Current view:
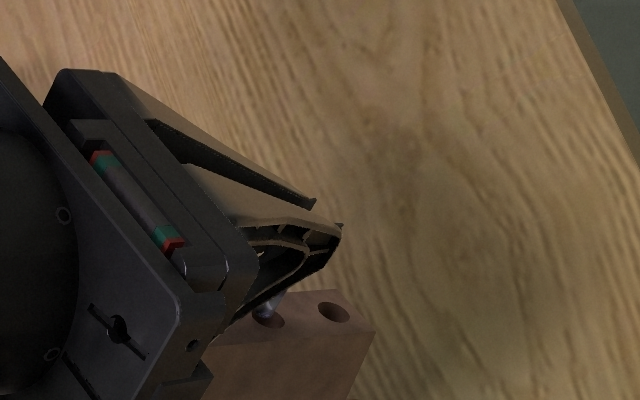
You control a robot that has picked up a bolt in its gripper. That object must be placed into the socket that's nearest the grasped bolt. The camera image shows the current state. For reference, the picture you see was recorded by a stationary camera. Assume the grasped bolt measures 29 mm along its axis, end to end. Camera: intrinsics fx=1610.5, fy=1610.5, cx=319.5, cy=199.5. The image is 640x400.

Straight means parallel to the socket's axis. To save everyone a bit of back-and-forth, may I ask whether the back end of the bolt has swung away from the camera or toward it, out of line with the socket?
Toward
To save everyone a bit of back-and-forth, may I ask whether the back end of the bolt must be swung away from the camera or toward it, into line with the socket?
Away
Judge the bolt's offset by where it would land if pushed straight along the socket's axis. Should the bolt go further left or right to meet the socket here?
right
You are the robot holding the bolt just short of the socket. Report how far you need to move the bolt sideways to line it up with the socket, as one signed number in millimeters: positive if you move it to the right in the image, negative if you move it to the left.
+2 mm
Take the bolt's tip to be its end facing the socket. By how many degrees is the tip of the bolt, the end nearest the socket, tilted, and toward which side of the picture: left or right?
7° to the left
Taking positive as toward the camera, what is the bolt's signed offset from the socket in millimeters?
+2 mm
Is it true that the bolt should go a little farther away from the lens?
Yes
